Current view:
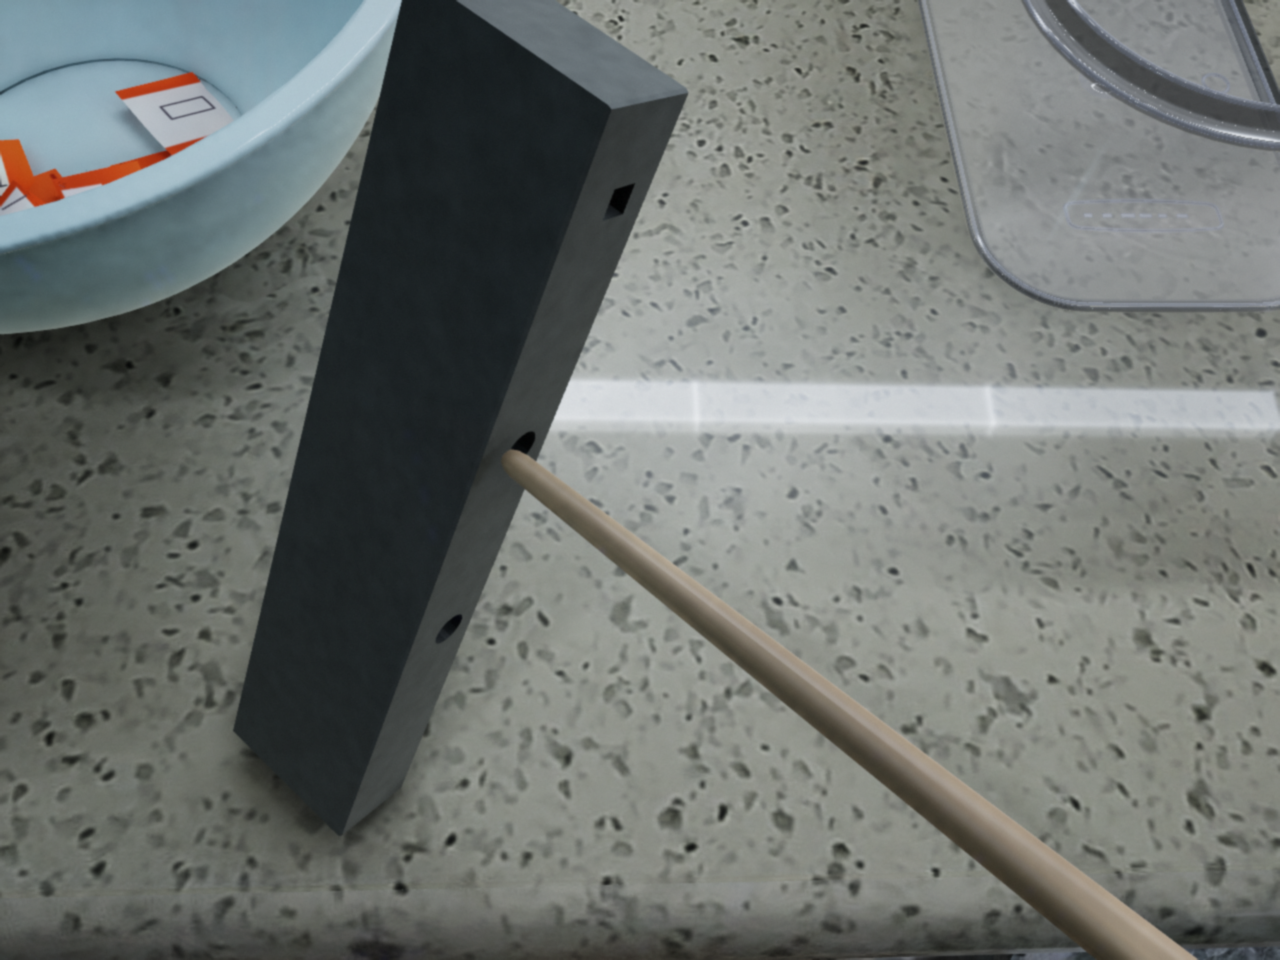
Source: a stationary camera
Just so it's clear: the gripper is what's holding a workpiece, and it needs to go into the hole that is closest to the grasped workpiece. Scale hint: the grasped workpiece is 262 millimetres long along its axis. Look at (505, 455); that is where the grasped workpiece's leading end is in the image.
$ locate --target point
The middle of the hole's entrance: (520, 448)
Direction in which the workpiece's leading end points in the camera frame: [-0.74, -0.55, 0.39]
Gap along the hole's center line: 2.0 mm
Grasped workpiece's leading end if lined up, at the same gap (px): (530, 457)
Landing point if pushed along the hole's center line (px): (494, 446)

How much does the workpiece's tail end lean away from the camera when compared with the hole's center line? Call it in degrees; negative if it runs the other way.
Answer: -8

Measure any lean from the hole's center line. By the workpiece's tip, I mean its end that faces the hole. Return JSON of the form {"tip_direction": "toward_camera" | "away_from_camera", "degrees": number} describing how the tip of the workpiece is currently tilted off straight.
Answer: {"tip_direction": "away_from_camera", "degrees": 8}

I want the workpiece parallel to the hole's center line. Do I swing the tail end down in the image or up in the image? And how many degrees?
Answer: 1° down

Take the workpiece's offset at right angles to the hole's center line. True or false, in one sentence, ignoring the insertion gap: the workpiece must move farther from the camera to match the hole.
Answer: True, it must move farther from the camera.

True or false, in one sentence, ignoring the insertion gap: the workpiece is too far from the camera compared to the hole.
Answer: False, it is not too far from the camera.
